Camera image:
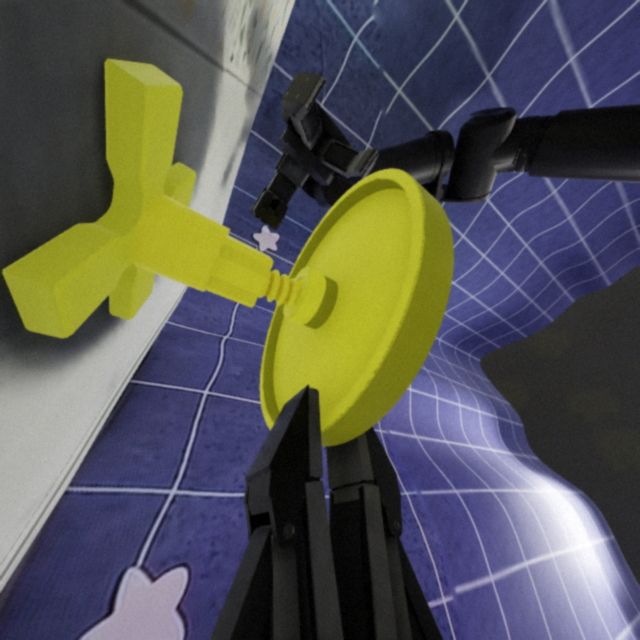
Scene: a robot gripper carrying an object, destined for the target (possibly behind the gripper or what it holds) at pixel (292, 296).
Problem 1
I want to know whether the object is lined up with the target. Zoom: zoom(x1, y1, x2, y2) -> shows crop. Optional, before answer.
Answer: zoom(250, 230, 350, 330)
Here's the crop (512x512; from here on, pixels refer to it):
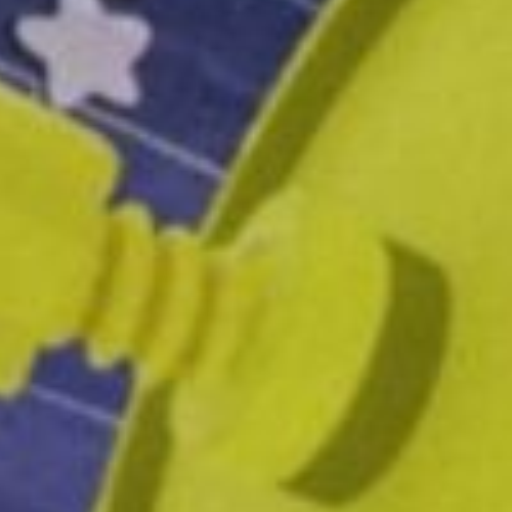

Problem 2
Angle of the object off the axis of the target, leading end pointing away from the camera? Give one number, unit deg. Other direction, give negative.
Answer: 1

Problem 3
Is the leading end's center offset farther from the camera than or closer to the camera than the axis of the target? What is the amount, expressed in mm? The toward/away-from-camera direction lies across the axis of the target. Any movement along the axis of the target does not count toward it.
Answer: Can't tell exactly from this view: probably between 4.0 mm farther and 15.0 mm farther. I'd look again from closer, or from another side.

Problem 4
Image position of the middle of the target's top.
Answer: [215, 342]

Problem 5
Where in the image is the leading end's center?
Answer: [232, 319]

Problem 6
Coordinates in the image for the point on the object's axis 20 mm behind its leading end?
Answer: [348, 370]

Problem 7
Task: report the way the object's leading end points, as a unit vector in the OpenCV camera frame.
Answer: [-0.84, -0.34, -0.42]

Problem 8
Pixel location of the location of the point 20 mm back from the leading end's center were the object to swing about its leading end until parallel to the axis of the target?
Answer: [347, 371]

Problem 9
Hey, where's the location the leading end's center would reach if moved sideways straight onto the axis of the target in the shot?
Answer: [233, 349]

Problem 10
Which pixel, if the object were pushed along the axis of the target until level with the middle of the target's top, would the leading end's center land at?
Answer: [215, 311]
